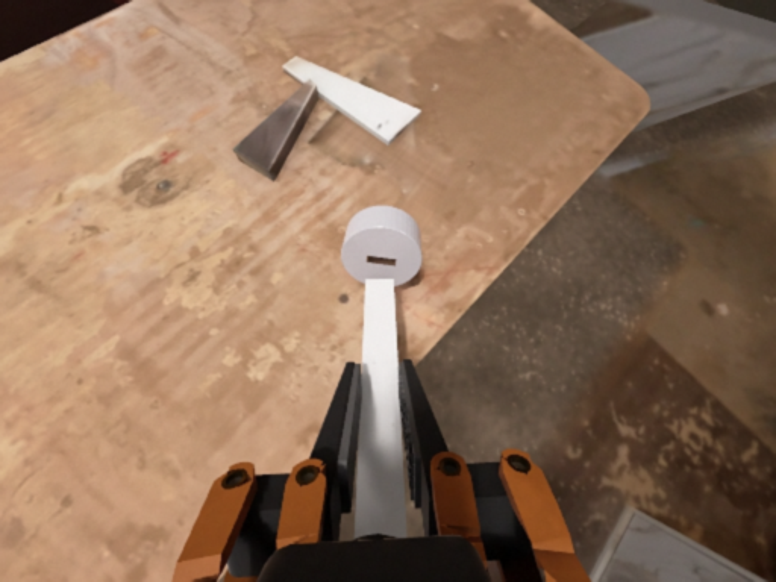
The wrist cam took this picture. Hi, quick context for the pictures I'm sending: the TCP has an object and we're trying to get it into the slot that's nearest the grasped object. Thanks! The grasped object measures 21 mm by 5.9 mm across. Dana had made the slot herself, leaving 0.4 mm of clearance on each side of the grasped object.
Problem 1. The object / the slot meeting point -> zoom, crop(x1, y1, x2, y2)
crop(320, 220, 500, 400)
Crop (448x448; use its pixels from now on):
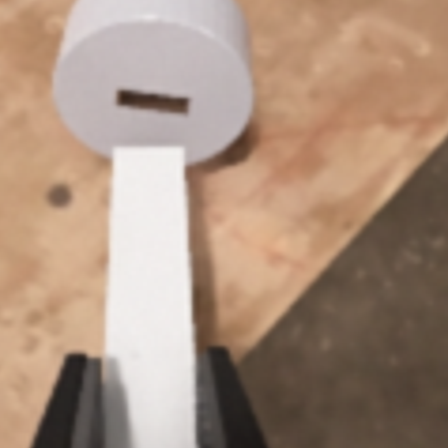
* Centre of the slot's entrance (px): [152, 102]
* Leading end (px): [148, 153]
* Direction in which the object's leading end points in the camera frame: [-0.02, -0.75, 0.66]
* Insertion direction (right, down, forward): [0.05, -0.75, 0.66]
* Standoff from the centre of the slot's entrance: 24 mm
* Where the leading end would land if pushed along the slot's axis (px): [153, 100]
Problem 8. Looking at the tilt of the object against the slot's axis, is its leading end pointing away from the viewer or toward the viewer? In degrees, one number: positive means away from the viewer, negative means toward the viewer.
0
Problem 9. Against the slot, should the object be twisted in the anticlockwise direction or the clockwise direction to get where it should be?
clockwise
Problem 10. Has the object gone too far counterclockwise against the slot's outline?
Yes
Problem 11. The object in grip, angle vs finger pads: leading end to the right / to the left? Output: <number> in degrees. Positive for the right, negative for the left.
+1
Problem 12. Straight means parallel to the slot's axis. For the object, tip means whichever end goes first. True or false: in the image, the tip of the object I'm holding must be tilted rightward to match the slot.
True
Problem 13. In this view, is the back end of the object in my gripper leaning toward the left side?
No
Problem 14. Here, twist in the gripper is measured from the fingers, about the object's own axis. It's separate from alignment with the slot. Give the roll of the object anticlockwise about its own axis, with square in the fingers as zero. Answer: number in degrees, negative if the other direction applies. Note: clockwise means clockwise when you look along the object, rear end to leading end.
0
